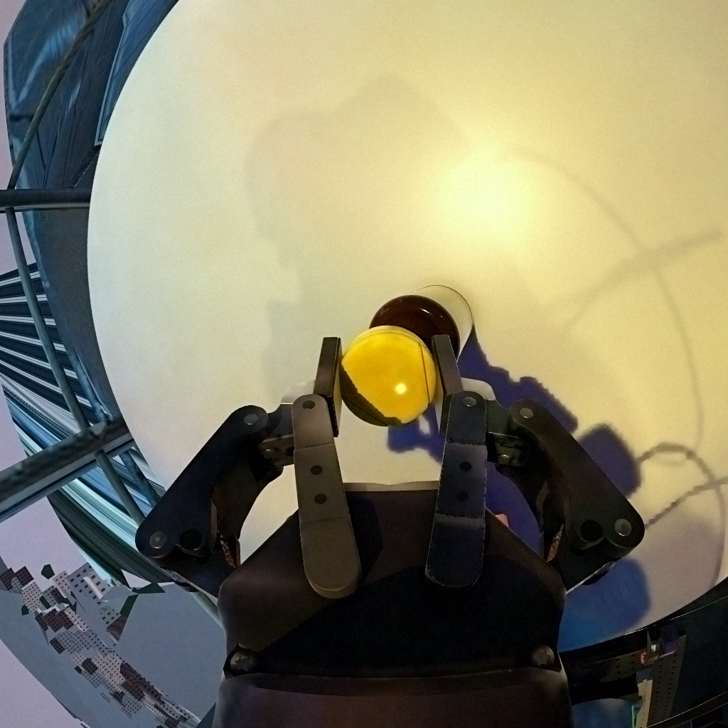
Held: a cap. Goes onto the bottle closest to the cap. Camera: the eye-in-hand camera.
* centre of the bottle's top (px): (399, 355)
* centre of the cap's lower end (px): (387, 370)
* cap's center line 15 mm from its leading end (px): (387, 381)
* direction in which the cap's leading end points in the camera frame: [0.06, -0.28, 0.96]
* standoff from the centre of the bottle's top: 10.5 mm
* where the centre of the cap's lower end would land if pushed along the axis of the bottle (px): (394, 363)
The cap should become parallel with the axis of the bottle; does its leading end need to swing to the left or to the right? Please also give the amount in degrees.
right, 17°
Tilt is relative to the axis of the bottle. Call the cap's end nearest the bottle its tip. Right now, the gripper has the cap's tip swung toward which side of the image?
Left
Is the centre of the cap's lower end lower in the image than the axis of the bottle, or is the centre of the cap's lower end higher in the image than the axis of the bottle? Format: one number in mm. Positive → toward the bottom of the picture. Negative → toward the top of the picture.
4.4
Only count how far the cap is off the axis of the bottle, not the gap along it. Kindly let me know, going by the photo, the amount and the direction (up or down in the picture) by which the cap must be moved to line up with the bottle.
Up, 4.4 mm
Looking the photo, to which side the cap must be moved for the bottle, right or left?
Right
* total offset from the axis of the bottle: 4.9 mm
